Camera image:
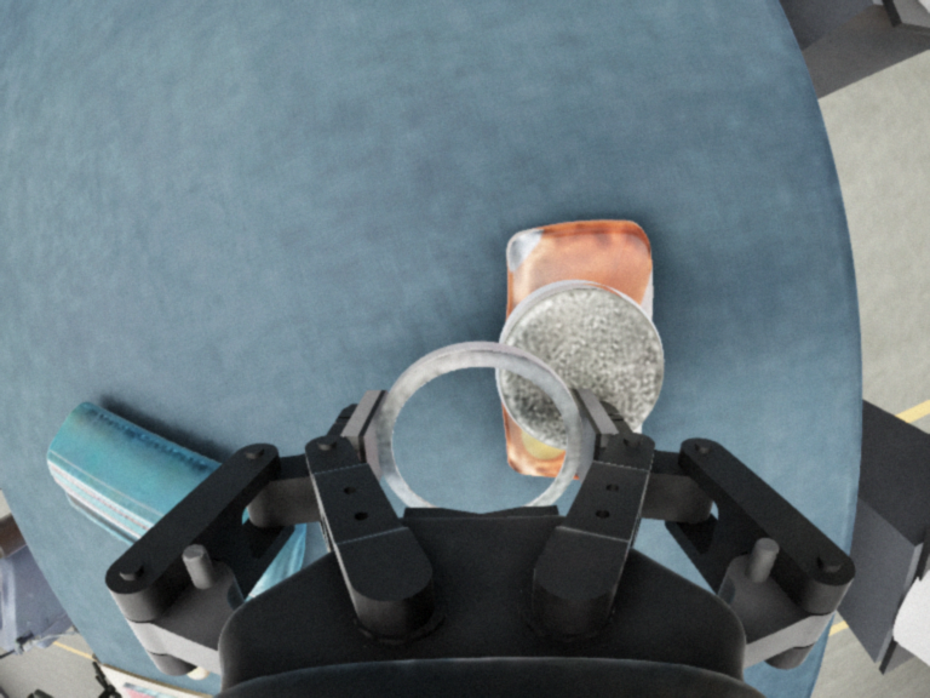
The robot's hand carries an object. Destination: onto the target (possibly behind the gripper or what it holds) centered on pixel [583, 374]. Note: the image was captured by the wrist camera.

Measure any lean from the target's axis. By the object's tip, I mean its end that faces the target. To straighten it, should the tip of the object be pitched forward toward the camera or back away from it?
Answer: The tip should be pitched back away from the camera.

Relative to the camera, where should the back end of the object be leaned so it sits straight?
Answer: Toward the camera

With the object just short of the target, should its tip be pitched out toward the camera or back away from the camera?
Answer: Back away from the camera

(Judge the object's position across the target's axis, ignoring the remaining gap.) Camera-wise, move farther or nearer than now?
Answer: Nearer

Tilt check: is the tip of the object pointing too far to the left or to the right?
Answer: left

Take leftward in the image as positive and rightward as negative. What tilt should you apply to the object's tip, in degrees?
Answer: -4.5°

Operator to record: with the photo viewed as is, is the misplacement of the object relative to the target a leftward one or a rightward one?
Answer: Leftward
